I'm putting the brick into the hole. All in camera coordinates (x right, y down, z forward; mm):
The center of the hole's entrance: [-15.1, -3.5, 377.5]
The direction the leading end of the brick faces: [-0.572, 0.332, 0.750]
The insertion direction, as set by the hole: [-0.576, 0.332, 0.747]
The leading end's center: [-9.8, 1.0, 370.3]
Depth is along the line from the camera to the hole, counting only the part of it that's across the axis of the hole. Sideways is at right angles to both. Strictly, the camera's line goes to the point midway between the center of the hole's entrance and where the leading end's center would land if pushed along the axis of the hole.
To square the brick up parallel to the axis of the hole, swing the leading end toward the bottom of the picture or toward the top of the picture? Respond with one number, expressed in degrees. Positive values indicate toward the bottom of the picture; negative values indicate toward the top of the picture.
0
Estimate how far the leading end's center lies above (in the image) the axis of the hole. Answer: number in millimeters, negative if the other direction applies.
-6.5
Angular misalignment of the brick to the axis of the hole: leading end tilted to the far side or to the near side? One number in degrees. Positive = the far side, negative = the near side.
0
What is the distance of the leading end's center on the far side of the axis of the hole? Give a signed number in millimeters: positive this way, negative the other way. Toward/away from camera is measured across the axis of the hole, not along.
-3.2
